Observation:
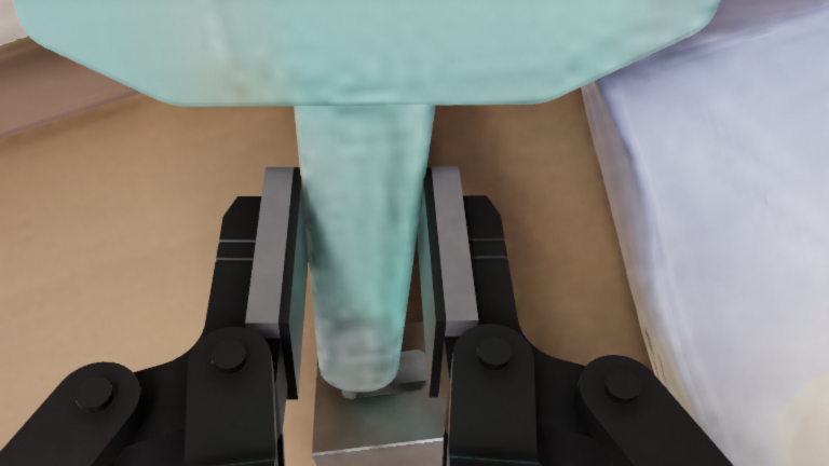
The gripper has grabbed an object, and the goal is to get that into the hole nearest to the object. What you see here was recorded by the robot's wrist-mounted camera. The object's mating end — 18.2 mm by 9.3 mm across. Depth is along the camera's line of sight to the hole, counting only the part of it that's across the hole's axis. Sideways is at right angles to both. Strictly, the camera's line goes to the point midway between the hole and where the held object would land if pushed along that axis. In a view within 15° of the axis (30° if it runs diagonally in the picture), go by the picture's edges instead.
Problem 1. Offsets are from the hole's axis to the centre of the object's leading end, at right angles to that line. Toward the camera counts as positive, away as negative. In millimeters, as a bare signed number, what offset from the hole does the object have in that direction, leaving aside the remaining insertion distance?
1.0
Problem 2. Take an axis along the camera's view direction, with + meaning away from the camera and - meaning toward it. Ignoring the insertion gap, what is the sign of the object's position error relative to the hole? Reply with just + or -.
-
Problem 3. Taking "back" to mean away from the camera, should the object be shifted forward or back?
back
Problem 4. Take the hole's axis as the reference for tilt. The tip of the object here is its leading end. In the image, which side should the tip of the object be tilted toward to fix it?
Right
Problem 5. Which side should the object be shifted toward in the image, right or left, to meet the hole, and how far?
Right, 5.7 mm
